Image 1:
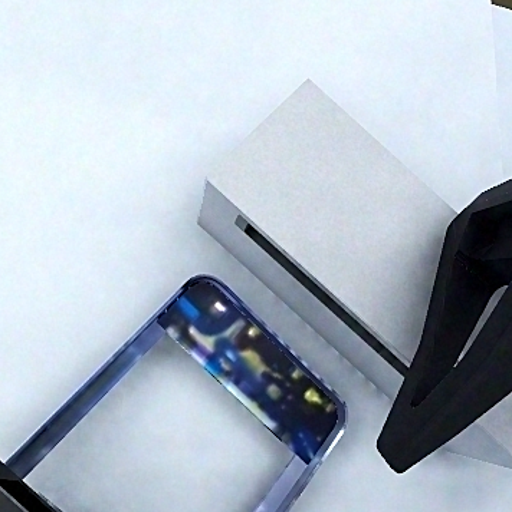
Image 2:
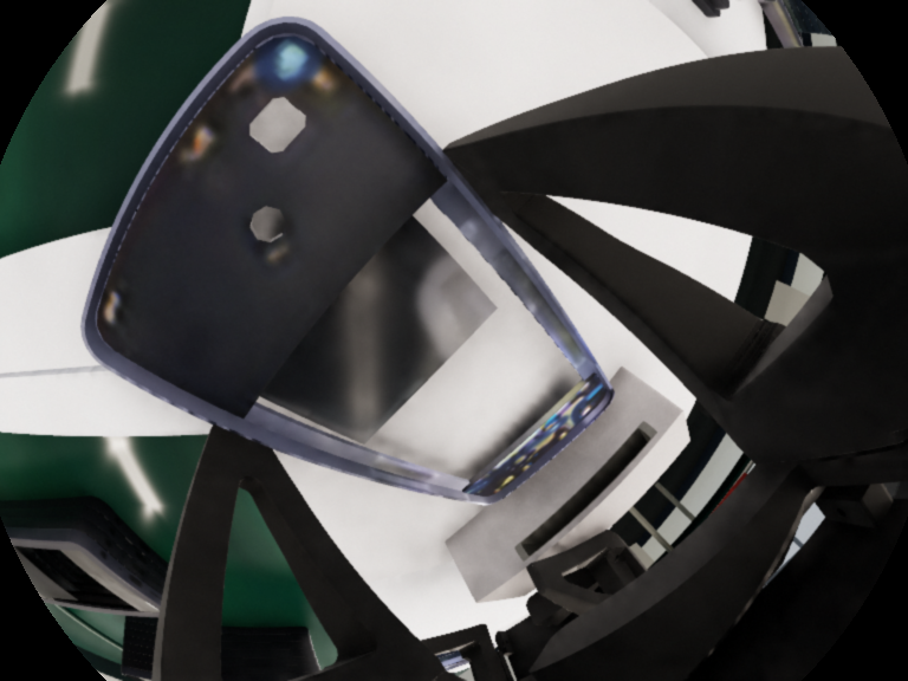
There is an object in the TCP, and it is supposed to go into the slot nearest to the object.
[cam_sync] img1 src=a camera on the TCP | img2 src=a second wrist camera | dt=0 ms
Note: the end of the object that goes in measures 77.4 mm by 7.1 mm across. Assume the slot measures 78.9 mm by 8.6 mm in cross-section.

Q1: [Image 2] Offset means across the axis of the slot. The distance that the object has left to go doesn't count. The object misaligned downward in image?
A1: No

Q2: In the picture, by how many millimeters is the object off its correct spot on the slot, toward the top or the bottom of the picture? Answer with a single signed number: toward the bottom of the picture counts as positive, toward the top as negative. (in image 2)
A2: -11.3 mm

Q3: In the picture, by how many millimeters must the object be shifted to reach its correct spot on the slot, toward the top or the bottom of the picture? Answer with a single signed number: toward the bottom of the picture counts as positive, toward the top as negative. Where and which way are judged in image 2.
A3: +11.3 mm

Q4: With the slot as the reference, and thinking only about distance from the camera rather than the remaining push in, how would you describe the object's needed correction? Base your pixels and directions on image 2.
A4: Closer to the camera

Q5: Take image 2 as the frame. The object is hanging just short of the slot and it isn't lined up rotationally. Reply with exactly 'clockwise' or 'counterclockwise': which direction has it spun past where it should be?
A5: clockwise

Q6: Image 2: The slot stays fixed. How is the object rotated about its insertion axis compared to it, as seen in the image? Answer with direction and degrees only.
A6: clockwise 5 degrees

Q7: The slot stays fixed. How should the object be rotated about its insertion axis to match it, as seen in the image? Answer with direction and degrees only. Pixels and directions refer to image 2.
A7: counterclockwise 5 degrees

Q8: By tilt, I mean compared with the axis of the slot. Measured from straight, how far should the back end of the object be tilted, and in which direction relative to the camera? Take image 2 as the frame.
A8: 5°, away from the camera

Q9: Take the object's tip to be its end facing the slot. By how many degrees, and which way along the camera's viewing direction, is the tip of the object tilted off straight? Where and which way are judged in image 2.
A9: 5° away from the camera
